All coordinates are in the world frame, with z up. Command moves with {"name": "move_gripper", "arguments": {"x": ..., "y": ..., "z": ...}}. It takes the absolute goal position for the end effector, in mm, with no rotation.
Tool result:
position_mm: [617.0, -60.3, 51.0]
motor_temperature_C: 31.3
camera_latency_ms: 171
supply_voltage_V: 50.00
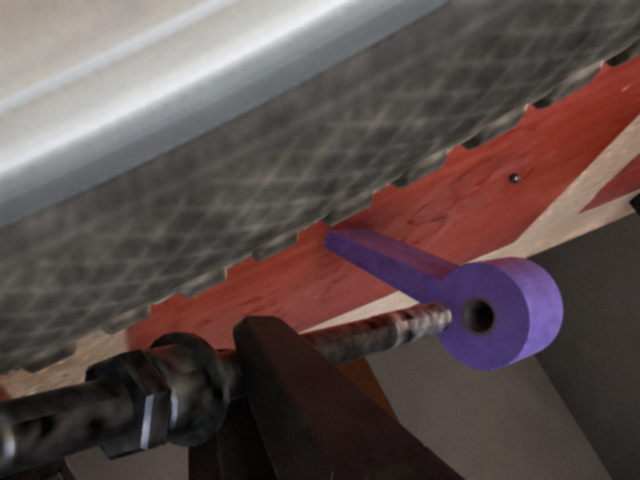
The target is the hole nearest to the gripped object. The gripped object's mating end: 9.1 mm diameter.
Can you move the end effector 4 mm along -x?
{"name": "move_gripper", "arguments": {"x": 613.0, "y": -60.3, "z": 51.0}}
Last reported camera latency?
171 ms
